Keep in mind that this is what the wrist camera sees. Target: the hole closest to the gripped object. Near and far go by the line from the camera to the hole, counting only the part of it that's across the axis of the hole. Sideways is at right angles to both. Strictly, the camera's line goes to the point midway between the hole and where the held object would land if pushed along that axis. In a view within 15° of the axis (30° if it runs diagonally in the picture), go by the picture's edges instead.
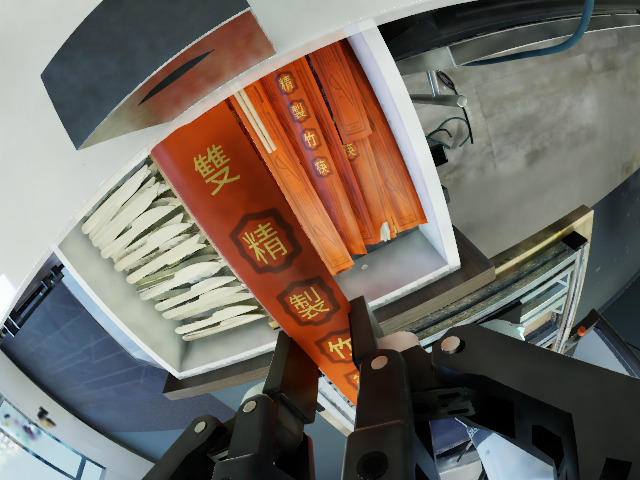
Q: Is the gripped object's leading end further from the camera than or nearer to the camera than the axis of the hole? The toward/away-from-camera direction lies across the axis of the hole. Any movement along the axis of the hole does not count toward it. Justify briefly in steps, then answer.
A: Leading end at (182, 124), hole at (173, 77)
Gap along the axis ≈ 15.0 mm
Pushed straight in, it lands at (158, 82)
Its miss has a component of 3.2 px nearer to the camera
Scale that way ≈ 0.96 px/mm
Offset = 3.2 / 0.96 = 3.3 mm
Answer: Nearer
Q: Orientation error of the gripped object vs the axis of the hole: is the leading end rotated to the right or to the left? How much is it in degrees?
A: 0°
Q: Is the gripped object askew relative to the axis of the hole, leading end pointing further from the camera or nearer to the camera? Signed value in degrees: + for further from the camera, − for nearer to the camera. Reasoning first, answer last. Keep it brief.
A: If it were straight, the gripped object would be seen about 82° from end-on
It's seen about 79° from end-on
Its rear end leans 82 - 79 = 3° nearer to the camera, so its leading end points further from the camera
Answer: 3
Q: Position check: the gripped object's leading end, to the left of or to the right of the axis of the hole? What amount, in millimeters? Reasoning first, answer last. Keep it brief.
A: Leading end at (182, 124), hole at (173, 77)
Gap along the axis ≈ 15.0 mm
Pushed straight in, it lands at (158, 82)
Its miss has a component of 16.0 px to the left
Scale that way ≈ 3.5 px/mm
Offset = 16.0 / 3.5 = 4.6 mm
Answer: Left, 4.6 mm
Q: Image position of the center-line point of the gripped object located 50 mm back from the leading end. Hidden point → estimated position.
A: (273, 261)
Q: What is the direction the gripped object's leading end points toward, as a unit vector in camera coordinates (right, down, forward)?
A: [-0.47, -0.78, -0.41]
